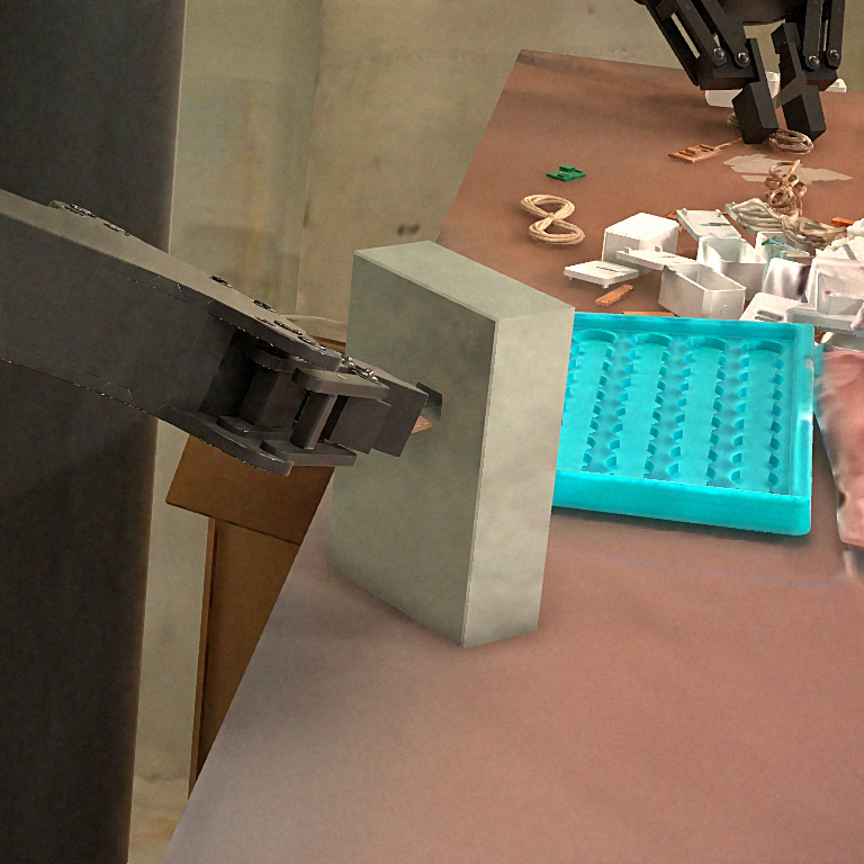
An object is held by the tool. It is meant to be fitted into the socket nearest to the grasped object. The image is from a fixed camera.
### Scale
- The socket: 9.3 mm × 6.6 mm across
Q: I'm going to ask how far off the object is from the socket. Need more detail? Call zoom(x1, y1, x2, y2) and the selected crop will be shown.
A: zoom(370, 370, 500, 500)
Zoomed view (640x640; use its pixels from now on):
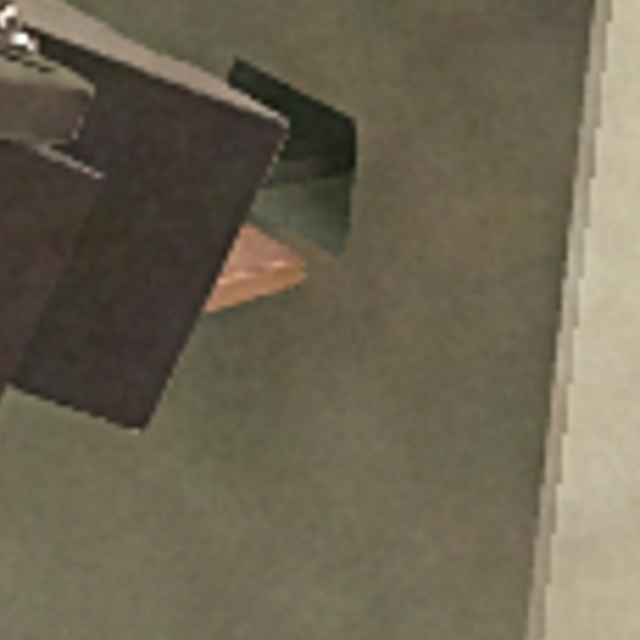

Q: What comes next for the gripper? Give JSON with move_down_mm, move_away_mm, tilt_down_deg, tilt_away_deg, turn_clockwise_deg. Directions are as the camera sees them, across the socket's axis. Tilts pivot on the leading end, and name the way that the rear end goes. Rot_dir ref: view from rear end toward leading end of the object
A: {"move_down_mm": -4.1, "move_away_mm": -0.3, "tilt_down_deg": -5, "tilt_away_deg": -3, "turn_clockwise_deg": -2}

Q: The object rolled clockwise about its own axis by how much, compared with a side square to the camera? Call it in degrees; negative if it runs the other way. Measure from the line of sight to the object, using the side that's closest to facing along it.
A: 30.8
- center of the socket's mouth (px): (287, 157)
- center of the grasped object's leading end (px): (276, 253)
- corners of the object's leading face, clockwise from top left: (248, 221), (306, 255), (305, 286), (247, 252)
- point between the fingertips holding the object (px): (142, 239)
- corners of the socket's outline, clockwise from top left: (230, 54), (360, 121), (345, 261), (216, 193)
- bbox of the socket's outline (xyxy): [216, 54, 360, 261]
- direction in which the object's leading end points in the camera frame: [0.79, -0.23, 0.57]
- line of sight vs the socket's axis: 52.7°
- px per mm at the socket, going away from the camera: 13.7
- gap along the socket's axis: 1 mm
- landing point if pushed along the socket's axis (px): (301, 249)
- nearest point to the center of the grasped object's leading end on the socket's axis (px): (263, 162)
